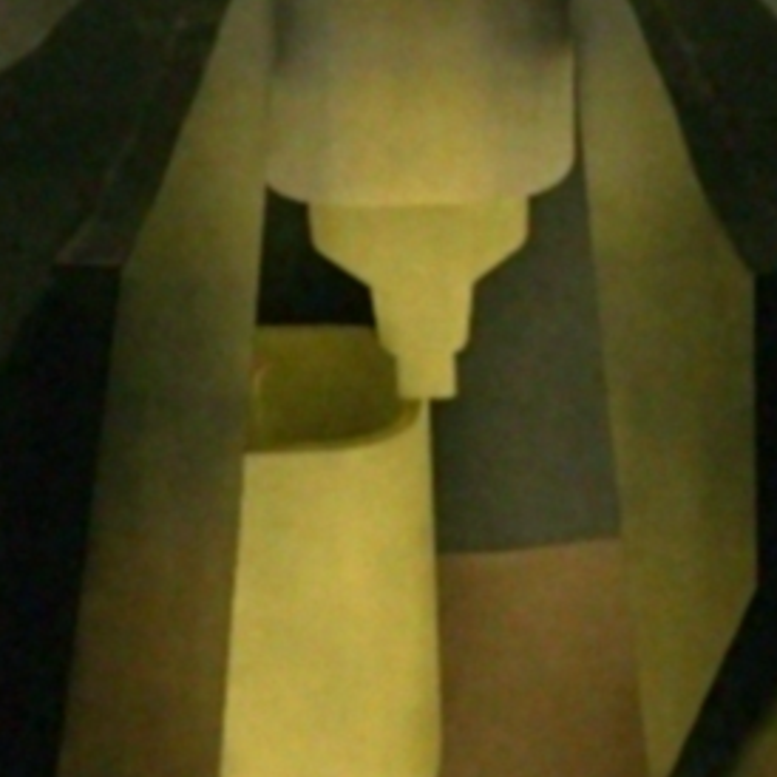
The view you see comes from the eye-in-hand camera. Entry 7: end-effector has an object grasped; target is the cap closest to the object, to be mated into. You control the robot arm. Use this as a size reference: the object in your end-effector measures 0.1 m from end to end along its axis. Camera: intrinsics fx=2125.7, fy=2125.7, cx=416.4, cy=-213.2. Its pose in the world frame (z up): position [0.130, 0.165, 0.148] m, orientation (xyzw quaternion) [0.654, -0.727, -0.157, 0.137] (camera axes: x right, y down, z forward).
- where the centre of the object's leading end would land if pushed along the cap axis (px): (427, 406)
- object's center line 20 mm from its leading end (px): (417, 180)
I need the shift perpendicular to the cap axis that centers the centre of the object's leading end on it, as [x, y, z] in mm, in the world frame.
[0.8, 11.9, -2.8]
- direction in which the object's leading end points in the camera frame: [0.03, 0.92, 0.39]
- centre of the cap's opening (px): (280, 386)
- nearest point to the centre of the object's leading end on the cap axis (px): (279, 374)
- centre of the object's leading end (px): (426, 393)
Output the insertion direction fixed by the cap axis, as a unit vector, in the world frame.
[-1.00, 0.06, 0.00]
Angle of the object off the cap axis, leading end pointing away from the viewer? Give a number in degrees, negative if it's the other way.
-1
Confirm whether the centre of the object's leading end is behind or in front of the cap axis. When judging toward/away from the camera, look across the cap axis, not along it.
in front
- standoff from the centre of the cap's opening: 1 mm
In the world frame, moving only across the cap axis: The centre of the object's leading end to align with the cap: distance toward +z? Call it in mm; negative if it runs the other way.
-3
